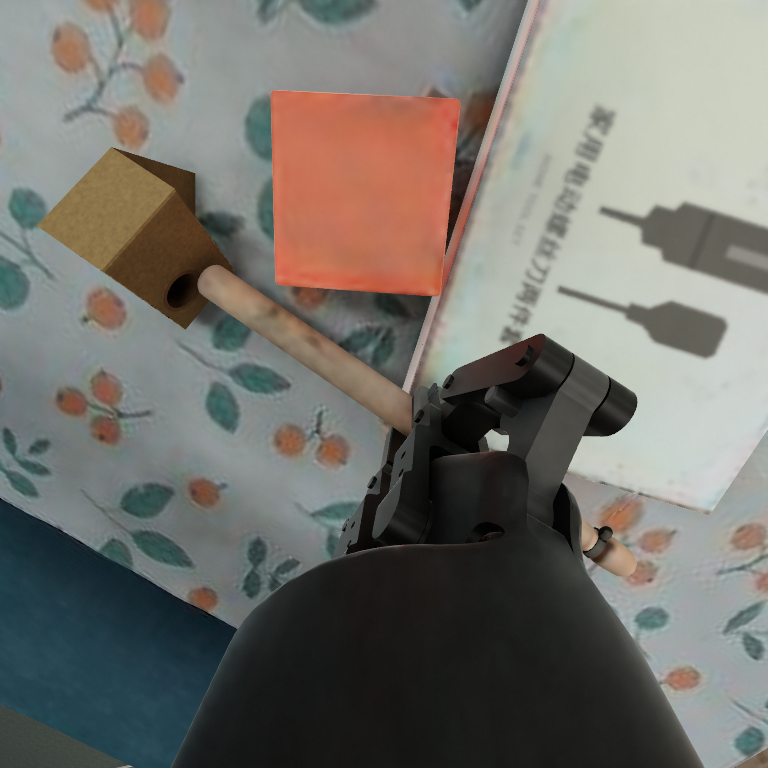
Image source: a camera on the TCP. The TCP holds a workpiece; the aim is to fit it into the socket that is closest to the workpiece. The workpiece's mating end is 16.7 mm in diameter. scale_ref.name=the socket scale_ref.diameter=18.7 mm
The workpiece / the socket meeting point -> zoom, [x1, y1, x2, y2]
[110, 150, 320, 360]
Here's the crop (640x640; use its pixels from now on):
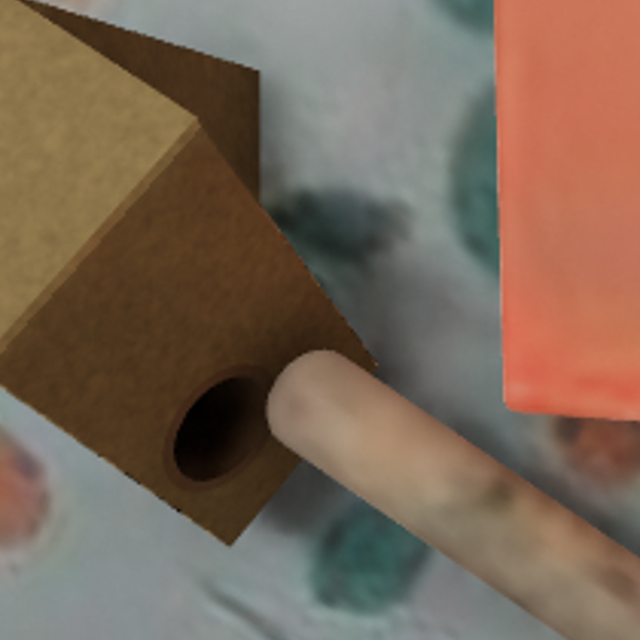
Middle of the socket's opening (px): (223,429)
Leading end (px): (291,384)
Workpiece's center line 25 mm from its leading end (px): (417,471)
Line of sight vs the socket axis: 57 degrees
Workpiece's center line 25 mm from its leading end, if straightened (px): (416,469)
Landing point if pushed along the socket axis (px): (274,373)

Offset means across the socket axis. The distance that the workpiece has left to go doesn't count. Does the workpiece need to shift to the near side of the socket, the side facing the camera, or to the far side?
near

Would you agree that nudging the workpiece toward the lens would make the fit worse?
No
